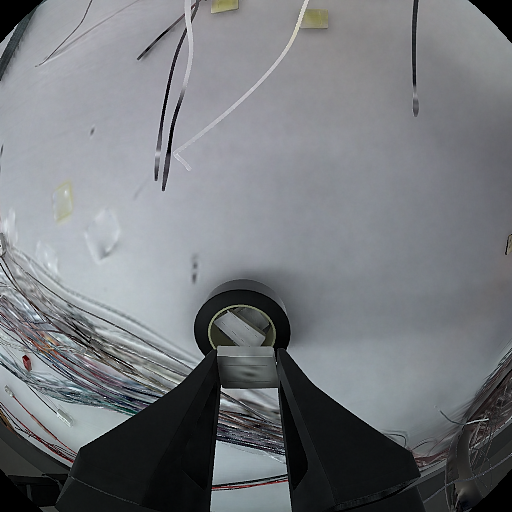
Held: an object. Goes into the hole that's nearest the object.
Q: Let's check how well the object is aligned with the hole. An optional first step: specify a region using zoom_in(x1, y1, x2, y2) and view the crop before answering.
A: zoom_in(180, 270, 320, 410)
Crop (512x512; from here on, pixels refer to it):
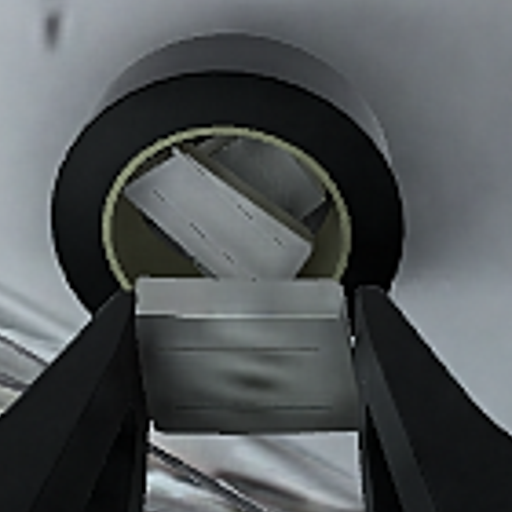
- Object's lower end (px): [252, 337]
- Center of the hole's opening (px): [225, 240]
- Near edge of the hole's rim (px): [234, 134]
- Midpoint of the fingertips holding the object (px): [250, 324]
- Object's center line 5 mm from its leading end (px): [251, 361]
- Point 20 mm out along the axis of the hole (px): [217, 311]
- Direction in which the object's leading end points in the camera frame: [-0.01, -0.21, 0.98]
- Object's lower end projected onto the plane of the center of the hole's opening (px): [257, 240]
